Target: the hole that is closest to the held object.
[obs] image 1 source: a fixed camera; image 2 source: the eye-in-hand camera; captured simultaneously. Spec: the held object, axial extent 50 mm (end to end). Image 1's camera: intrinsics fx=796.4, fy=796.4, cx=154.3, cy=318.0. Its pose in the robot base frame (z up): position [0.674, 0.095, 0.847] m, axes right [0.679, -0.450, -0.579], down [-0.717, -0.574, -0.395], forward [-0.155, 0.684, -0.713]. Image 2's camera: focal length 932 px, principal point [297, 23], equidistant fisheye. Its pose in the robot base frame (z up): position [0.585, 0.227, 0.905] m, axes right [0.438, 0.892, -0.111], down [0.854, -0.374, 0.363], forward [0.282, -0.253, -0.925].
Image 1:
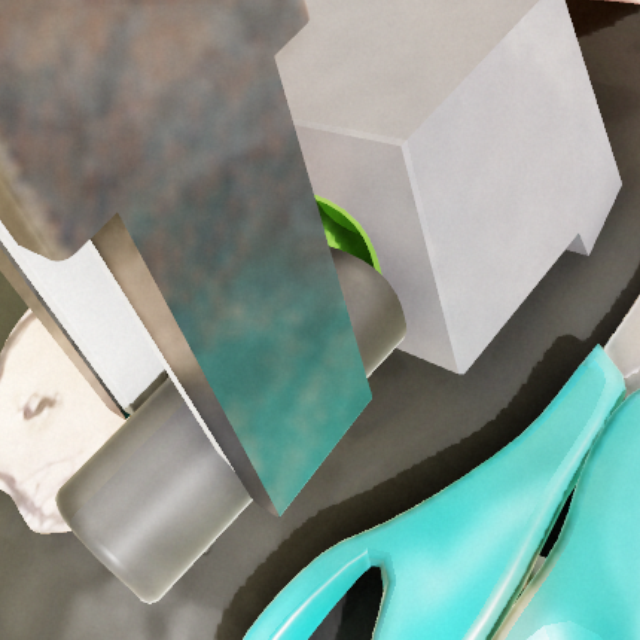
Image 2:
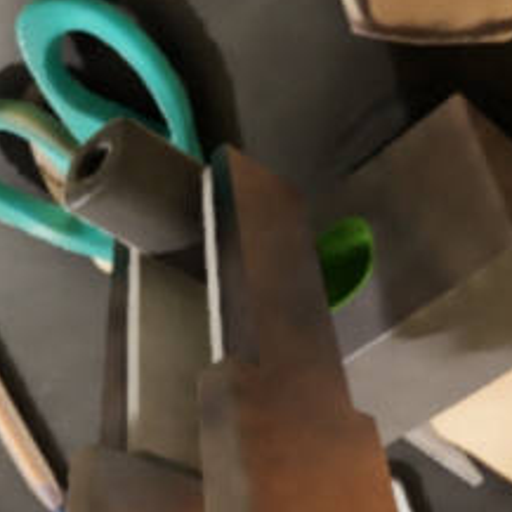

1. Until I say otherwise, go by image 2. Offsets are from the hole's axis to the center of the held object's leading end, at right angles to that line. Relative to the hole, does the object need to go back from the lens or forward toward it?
Forward toward the lens, 7.0 mm.
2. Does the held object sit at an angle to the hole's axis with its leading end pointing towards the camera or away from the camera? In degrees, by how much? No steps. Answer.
2° away
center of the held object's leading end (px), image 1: [350, 289]
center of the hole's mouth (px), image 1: [316, 241]
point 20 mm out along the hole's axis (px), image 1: [226, 336]
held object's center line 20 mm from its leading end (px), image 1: [255, 388]
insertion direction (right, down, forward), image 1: [0.68, -0.68, 0.28]
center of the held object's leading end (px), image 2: [285, 272]
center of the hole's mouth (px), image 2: [330, 268]
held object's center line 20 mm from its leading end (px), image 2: [213, 230]
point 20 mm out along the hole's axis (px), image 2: [259, 224]
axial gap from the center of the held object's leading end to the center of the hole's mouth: 3.8 mm
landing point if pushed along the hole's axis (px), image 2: [298, 279]
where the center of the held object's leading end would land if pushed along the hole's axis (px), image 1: [366, 270]
